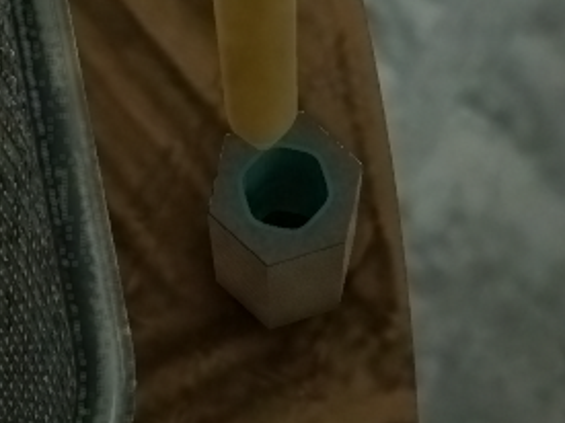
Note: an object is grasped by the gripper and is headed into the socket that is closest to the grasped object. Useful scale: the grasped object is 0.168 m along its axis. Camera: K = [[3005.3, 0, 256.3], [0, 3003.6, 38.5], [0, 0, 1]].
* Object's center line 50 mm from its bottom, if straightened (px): (259, 30)

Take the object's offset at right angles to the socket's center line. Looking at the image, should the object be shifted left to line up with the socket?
No

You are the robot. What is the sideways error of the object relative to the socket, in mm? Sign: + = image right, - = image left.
-2.3 mm
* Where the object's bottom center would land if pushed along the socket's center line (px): (263, 160)

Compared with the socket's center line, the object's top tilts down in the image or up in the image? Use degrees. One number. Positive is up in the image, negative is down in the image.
0
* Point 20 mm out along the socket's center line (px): (285, 149)

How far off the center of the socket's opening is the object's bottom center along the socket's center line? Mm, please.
Unclear when looking along the axis: about 0 to 13 mm. A side view would settle it.
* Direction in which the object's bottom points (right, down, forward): [0.02, 0.25, 0.97]

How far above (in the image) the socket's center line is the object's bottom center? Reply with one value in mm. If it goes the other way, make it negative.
3.1

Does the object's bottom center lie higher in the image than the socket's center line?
Yes
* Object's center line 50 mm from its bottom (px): (256, 27)
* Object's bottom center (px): (263, 146)
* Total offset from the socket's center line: 3.9 mm
